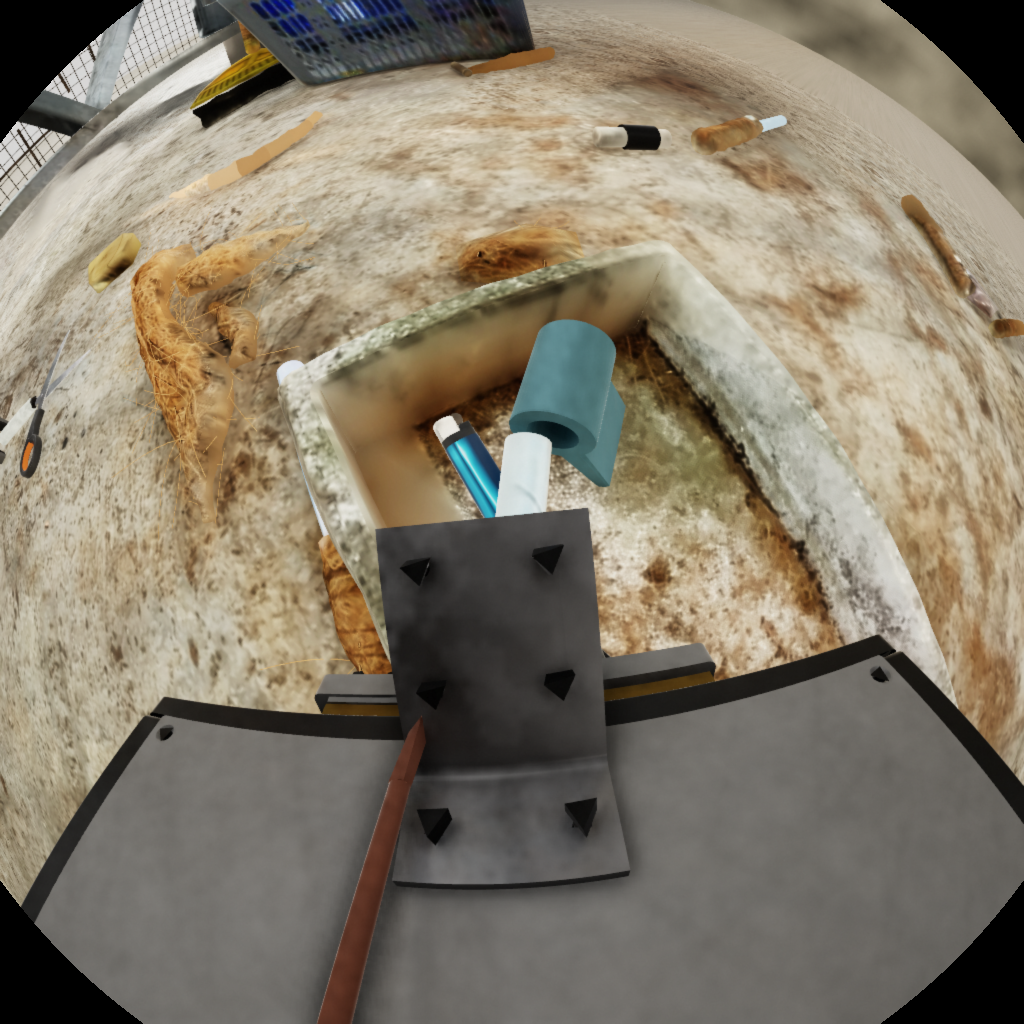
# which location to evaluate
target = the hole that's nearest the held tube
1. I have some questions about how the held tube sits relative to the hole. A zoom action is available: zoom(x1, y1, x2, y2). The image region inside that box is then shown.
zoom(450, 380, 610, 540)
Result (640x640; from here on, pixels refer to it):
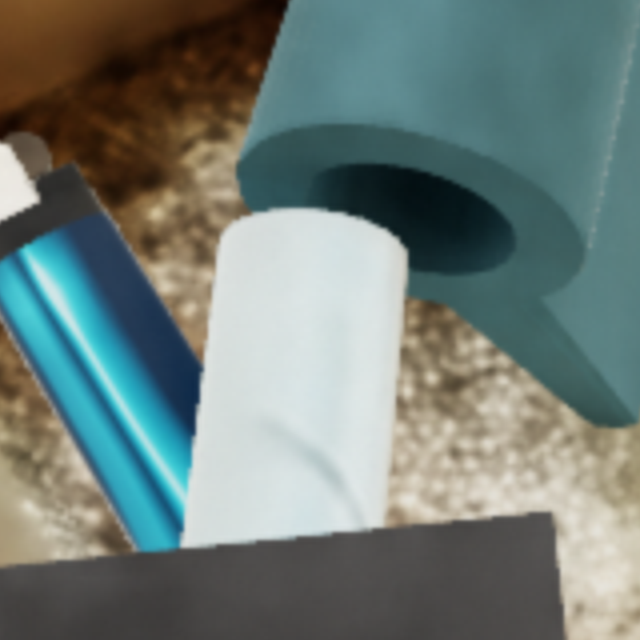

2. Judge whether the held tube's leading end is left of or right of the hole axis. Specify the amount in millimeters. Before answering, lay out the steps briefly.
Leading end at [314, 249], hole at [409, 221]
Gap along the axis ≈ 4.0 mm
Pushed straight in, it lands at [324, 214]
Its miss has a component of 83.6 px left
Scale that way ≈ 9.99 px/mm
Offset = 83.6 / 9.99 = 8.4 mm
=> left, 8.4 mm

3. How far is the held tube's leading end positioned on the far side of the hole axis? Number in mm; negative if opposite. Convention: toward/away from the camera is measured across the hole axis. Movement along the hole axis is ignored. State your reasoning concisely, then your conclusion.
Leading end at [314, 249], hole at [409, 221]
Gap along the axis ≈ 4.0 mm
Pushed straight in, it lands at [324, 214]
Its miss has a component of 16.8 px away from the camera
Scale that way ≈ 4.44 px/mm
Offset = 16.8 / 4.44 = 3.8 mm
=> 3.8

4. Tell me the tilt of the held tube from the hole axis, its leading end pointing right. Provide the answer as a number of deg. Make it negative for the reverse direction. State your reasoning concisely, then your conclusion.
Leading end at [314, 249]
20 mm back along its center line: [294, 436]
If it were straight, that would be at [260, 429]
The difference has a component of 34.8 px right
At about 10.37 px/mm, that's 34.8 / 10.37 = 3.4 mm
Its tail end leans asin(3.4 / 20) = 10° that way, so its leading end points left
=> -10

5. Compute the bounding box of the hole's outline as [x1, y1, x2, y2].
[302, 162, 516, 275]

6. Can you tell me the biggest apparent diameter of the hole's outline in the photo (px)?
221 px

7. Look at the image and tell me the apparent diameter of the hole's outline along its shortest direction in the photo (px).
99 px

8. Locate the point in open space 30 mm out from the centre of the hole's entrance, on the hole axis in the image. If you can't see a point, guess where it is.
[332, 499]

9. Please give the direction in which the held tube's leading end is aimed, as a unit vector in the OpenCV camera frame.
[0.11, -0.96, 0.26]

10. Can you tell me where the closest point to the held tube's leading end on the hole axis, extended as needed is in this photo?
[399, 256]

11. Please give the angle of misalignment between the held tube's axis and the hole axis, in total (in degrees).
10°
